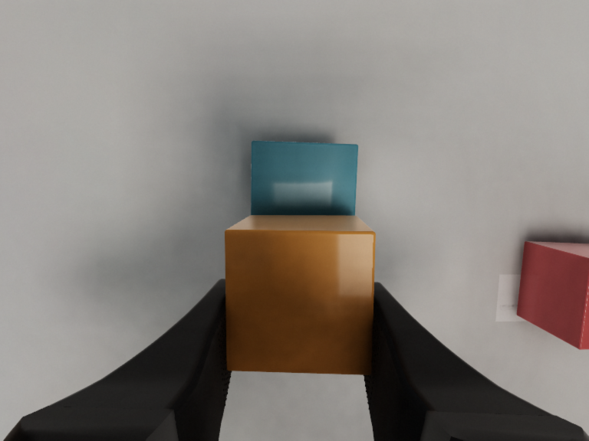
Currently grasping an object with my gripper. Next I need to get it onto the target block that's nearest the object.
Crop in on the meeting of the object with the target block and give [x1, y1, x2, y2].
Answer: [130, 81, 490, 441]
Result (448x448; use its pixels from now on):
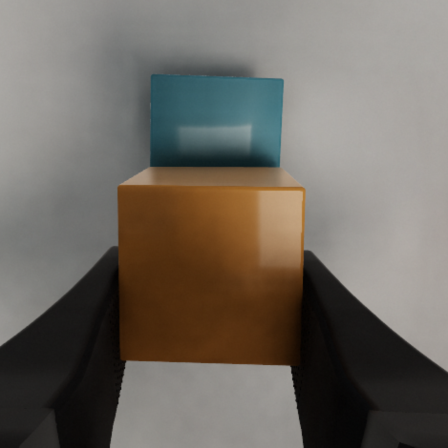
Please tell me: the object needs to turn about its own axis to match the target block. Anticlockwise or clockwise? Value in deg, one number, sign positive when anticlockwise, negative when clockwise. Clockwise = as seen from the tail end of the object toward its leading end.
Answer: -1
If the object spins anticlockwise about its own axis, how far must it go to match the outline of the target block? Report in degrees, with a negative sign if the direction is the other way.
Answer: -1
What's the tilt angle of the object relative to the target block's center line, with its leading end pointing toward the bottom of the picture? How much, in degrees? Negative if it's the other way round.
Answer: 0
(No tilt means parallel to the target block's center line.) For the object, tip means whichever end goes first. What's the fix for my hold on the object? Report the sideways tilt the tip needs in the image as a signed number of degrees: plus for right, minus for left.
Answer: -8°
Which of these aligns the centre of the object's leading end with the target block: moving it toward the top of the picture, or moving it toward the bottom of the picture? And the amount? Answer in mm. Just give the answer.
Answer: 26.9 mm up
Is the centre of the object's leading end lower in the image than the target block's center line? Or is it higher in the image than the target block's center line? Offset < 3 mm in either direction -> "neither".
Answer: Lower
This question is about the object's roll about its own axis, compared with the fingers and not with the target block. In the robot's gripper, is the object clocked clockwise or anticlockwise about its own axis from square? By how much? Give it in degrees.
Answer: 1° anticlockwise
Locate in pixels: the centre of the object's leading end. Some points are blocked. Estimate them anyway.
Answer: [214, 232]
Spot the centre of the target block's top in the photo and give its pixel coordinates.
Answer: [216, 142]
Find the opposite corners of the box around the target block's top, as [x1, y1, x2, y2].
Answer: [148, 72, 285, 209]
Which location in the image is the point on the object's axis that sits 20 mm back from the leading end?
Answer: [212, 251]
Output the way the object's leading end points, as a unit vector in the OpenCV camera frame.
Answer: [0.05, -0.12, 0.99]
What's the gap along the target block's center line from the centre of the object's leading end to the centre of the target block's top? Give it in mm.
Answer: Can't tell exactly from nearly end-on: probably 0 to 11 mm. A side view would help.
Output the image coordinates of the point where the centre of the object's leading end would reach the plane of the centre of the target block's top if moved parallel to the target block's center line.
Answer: [213, 229]
